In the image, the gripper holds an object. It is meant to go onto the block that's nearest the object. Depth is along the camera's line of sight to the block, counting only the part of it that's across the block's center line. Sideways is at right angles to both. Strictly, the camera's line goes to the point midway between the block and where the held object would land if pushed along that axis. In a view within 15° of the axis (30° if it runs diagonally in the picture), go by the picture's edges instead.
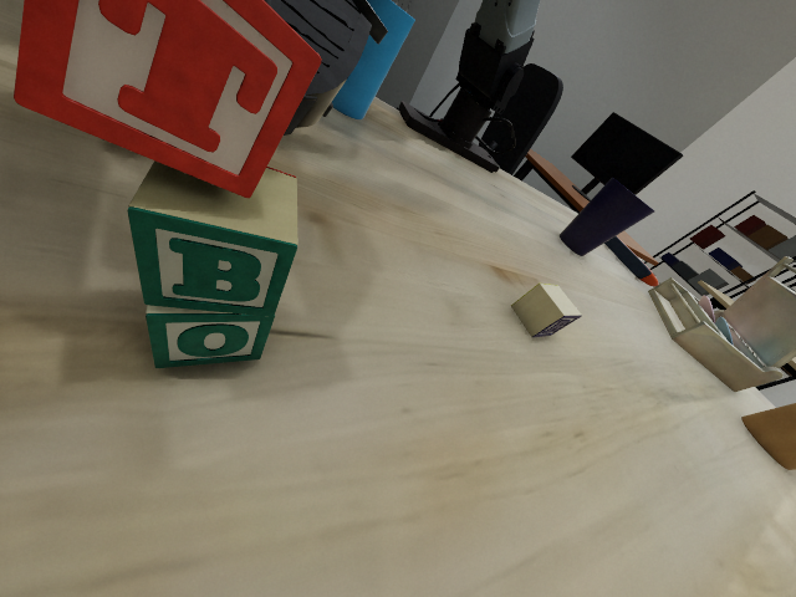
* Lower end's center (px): (157, 127)
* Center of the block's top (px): (233, 188)
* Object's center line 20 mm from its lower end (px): (193, 18)
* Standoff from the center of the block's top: 7 mm
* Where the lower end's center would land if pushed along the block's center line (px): (160, 161)
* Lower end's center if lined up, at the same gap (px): (236, 159)
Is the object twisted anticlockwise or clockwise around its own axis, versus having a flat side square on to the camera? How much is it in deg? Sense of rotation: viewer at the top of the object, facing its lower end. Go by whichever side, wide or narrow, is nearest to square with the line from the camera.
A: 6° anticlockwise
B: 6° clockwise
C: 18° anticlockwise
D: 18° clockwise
A
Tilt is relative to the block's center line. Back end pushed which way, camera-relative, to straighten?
Toward the camera.
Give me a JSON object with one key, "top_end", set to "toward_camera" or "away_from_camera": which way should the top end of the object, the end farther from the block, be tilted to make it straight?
{"top_end": "toward_camera"}
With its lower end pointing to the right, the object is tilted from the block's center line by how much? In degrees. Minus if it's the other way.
-16
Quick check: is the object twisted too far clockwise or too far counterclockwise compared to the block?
counterclockwise
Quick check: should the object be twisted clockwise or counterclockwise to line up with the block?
clockwise
